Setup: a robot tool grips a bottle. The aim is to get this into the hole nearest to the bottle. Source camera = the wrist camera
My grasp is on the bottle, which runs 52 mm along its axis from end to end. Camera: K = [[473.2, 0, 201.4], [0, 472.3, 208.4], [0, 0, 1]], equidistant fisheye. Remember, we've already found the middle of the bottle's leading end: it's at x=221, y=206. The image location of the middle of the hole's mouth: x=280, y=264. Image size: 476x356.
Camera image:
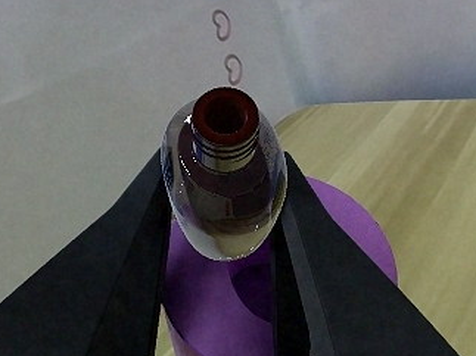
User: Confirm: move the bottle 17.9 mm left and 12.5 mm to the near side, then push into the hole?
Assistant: Not yet. That move goes the wrong way. Swing the bottle's rear end 3° left and 18° to the far side, pivoting on its leading end. Shift the bottle 17.9 mm right and 12.5 mm to the near side. Then slide it straight in.

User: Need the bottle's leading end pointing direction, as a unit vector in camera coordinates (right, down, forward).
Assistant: [0.03, 0.31, 0.95]

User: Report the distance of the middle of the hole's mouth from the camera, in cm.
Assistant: 13.1 cm

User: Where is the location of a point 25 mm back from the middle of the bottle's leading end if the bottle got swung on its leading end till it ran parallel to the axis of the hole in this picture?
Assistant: x=222, y=144

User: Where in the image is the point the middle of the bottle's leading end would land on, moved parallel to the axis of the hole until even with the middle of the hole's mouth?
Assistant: x=221, y=220
